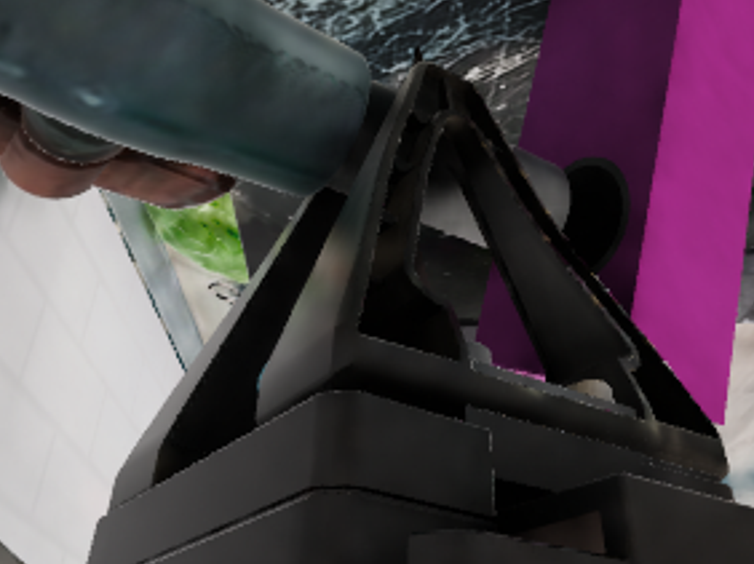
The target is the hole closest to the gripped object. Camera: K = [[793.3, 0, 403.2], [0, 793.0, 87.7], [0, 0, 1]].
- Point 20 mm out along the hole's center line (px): [508, 188]

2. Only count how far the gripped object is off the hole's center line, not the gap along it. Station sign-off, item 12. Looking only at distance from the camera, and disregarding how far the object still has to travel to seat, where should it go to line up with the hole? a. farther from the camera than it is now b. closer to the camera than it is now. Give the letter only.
b

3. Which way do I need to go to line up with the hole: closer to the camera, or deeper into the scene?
Closer to the camera.
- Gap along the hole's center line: 9.1 mm
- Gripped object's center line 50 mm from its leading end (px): [336, 128]

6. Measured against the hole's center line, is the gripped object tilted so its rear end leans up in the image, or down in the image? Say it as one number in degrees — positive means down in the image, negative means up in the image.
1
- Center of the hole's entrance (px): [577, 219]
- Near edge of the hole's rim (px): [616, 235]
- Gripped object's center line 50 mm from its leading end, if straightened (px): [338, 125]
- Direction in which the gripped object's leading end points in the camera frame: [0.82, 0.38, 0.43]
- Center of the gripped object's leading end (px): [535, 211]
